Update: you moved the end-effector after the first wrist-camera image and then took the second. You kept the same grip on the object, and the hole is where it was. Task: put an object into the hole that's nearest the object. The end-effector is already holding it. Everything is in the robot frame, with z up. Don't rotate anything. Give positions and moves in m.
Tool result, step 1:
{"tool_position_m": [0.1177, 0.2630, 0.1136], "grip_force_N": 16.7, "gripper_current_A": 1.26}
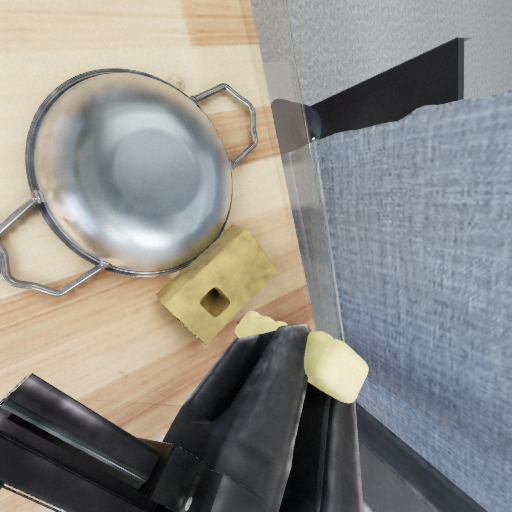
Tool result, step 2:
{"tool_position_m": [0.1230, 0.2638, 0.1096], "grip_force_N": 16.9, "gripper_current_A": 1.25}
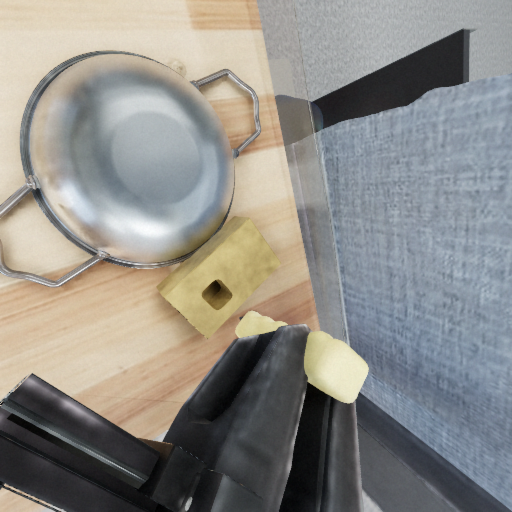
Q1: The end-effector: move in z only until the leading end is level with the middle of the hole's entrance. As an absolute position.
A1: [0.1230, 0.2638, 0.0735]
